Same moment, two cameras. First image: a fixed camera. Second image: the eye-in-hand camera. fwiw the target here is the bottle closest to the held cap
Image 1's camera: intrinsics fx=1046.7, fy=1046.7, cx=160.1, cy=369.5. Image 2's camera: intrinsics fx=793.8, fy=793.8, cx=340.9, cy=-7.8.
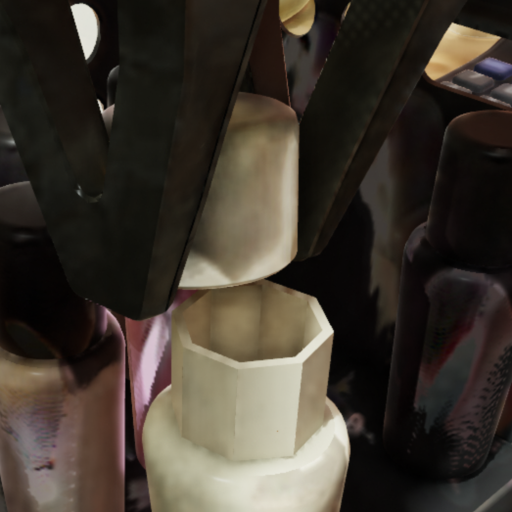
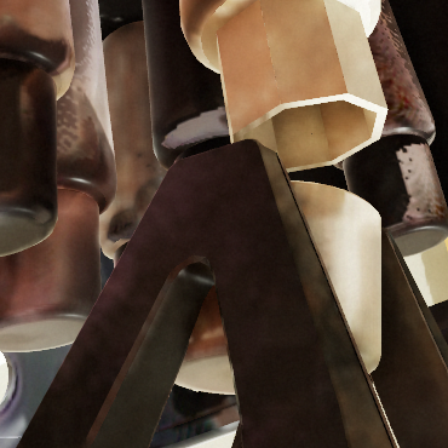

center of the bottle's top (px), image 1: [251, 321]
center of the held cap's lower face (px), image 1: [197, 256]
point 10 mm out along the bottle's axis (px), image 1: [255, 259]
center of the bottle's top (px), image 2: [310, 136]
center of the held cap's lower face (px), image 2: [280, 217]
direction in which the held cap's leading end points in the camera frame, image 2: [-0.01, -0.79, 0.62]
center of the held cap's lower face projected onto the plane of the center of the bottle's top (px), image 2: [271, 164]
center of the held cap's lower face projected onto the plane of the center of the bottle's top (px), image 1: [196, 305]
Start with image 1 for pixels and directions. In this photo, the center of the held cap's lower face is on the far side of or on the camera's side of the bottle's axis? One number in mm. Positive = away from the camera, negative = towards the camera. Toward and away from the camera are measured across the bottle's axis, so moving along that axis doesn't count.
3.6
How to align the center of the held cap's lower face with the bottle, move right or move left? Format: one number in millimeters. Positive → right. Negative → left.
7.8
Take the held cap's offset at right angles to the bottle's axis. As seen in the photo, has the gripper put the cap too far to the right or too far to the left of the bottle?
It has put it too far to the left.
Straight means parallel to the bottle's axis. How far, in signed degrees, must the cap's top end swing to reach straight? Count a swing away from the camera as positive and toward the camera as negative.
-12°
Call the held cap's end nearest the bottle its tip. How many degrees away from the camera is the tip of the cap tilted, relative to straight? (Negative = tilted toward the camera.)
-12°
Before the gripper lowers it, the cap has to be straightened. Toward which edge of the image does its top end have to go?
Right
